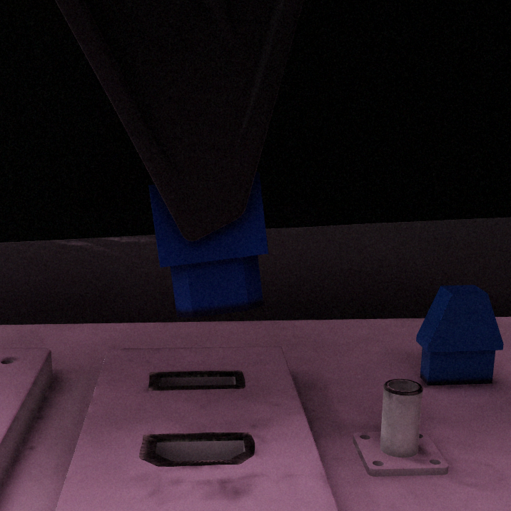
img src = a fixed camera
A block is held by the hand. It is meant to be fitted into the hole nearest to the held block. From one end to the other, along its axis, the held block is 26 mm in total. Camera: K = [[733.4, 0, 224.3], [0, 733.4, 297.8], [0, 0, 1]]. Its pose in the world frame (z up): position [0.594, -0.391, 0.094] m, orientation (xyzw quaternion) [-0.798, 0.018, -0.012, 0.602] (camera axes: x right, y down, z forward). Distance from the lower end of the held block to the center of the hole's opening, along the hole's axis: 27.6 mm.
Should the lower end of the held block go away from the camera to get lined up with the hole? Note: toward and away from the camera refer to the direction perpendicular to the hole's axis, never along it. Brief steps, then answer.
Leading end at (220,310), hole at (200,449)
Gap along the axis ≈ 27.6 mm
Pushed straight in, it lands at (220,434)
Its miss has a component of 13.8 px away from the camera
Scale that way ≈ 2.22 px/mm
Offset = 13.8 / 2.22 = 6.2 mm
=> no
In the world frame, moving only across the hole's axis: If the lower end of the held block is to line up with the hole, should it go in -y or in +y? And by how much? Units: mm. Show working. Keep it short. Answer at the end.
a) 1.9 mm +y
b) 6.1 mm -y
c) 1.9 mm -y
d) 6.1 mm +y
Move right ≈ -4.3 mm, along [1.00, -0.02, 0.00]
Move away from the camera ≈ -6.2 mm, along [0.02, 1.00, 0.00]
y: -4.3 × -0.02 + -6.2 × 1.0 = -6.1 mm
=> b
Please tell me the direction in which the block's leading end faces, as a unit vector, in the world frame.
[0.11, -0.12, -0.99]
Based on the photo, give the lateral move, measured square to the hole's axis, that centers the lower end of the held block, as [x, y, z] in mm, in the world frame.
[-4.4, -6.1, 0.0]
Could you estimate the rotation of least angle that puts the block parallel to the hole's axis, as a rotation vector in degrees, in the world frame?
[7, 7, 0]
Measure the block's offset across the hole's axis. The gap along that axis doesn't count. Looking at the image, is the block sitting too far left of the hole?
No
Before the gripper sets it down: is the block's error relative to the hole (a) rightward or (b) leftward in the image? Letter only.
a
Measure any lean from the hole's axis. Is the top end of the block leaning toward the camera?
No
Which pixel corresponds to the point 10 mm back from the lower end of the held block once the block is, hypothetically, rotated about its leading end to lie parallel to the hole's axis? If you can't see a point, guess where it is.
(219,261)
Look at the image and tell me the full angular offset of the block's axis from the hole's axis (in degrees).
10
